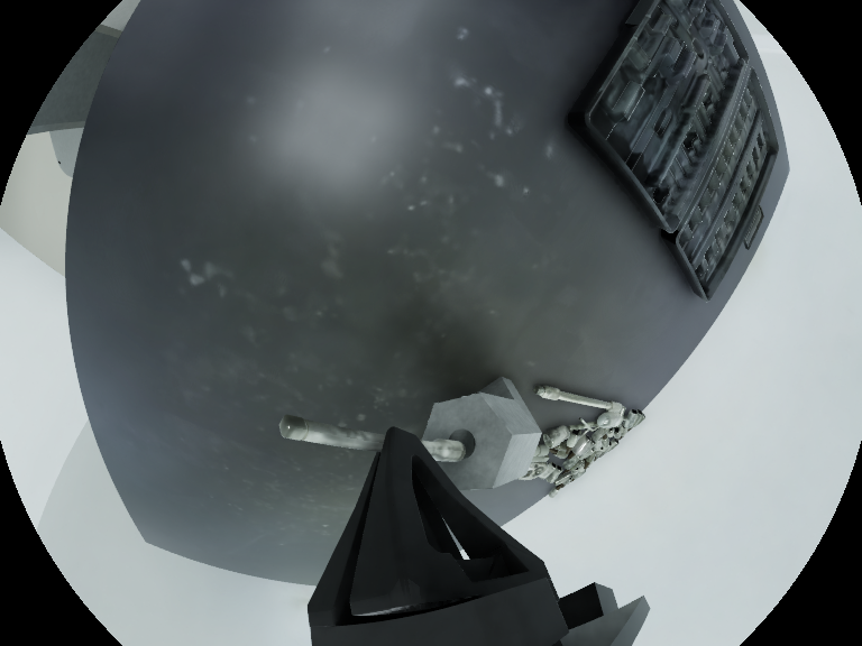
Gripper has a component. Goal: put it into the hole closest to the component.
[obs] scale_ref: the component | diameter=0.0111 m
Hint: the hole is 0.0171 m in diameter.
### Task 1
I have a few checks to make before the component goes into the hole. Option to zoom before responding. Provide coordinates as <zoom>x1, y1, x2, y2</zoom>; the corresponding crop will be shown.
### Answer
<zoom>400, 390, 520, 510</zoom>
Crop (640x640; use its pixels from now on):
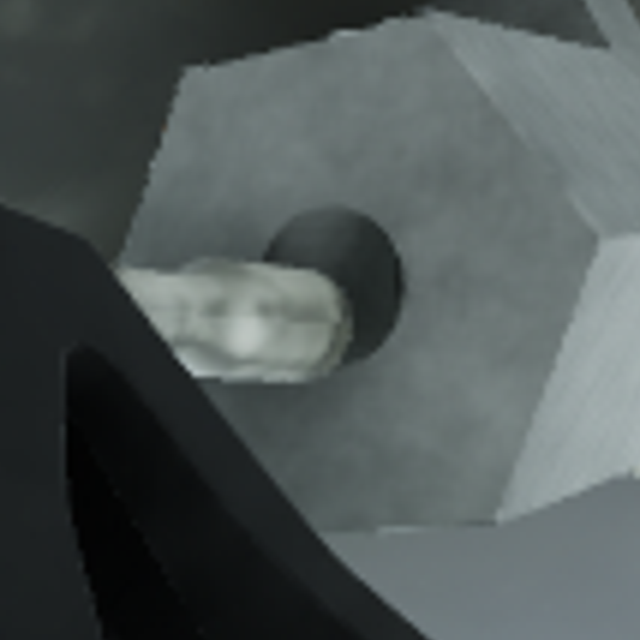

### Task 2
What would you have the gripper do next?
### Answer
Swing the component's tail end 5° down in the image and 3° toward the camera, pivoting on its leading end. Shift the component 3.8 mm up in the image. Then push it straight in.
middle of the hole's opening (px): (329, 286)
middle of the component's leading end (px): (311, 325)
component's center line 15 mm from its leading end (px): (219, 318)
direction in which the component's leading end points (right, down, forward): [0.63, 0.37, 0.69]
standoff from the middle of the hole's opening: 5.0 mm
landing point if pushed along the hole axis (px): (336, 323)
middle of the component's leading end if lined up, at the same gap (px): (304, 288)
